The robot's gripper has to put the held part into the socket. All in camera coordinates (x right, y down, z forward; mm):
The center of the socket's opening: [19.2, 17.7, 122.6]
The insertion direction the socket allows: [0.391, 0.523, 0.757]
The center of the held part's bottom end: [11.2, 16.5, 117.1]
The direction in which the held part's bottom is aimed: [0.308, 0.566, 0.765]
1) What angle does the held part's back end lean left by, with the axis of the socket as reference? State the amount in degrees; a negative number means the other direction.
-5
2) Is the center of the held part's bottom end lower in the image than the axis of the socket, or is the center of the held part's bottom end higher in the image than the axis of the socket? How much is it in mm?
Lower, 2.2 mm
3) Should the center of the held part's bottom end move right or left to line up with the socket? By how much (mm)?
Right, 5.3 mm
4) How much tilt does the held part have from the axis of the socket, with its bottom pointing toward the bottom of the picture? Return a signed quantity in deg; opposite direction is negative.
2
